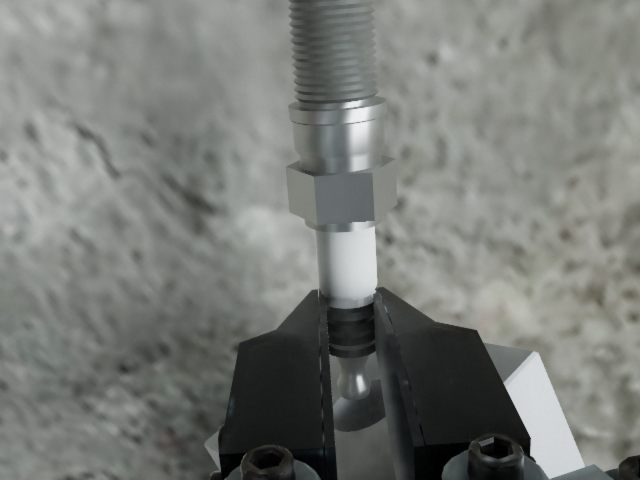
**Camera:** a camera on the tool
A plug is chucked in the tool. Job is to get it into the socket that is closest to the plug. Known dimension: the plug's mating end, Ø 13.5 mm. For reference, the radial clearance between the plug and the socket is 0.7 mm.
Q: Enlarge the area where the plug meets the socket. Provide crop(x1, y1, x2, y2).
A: crop(60, 100, 440, 480)
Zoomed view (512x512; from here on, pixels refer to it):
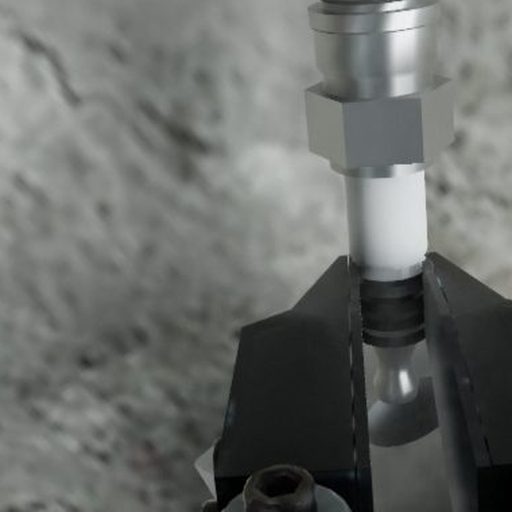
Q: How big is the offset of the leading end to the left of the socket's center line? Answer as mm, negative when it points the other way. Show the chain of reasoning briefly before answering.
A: Leading end at (396, 393), socket at (409, 410)
Gap along the axis ≈ 3.6 mm
Pushed straight in, it lands at (407, 413)
Its miss has a component of 3.8 px left
Scale that way ≈ 7.14 px/mm
Offset = 3.8 / 7.14 = 0.5 mm
=> 0.5
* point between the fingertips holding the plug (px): (387, 268)
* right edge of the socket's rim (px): (457, 385)
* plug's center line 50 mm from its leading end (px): (375, 36)
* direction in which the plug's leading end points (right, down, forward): [0.07, 0.94, 0.33]
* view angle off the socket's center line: 59 degrees
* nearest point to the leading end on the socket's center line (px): (399, 390)
